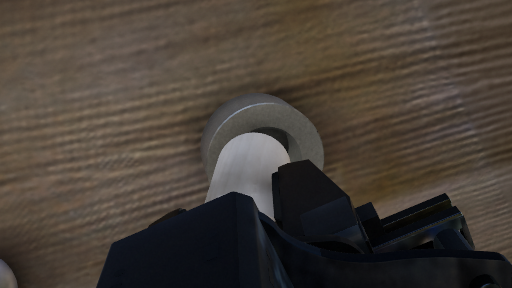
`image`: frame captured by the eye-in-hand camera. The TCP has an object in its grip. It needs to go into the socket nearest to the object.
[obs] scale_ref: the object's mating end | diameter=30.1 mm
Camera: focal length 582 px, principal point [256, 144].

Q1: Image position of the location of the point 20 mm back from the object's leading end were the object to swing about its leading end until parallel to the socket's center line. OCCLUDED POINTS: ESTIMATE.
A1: [263, 183]
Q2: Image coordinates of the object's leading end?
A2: [253, 168]
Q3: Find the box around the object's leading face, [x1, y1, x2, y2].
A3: [217, 132, 290, 203]
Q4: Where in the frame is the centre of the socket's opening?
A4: [266, 162]
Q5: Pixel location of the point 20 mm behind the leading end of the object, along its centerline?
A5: [253, 183]
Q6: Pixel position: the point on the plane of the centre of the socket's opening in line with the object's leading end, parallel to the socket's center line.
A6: [247, 158]
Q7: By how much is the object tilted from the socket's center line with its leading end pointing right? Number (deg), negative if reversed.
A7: 11
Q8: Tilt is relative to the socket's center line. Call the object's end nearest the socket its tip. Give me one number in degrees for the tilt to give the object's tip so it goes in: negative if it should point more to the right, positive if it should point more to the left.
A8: +11°
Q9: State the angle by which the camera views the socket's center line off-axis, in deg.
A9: 19
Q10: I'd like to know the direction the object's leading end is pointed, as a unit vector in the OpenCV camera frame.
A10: [0.01, -0.23, 0.97]
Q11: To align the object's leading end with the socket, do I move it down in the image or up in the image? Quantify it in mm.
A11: 2 mm down
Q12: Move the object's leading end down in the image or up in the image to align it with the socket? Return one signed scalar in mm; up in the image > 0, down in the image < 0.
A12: -2
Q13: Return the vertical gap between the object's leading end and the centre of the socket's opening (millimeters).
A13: 17
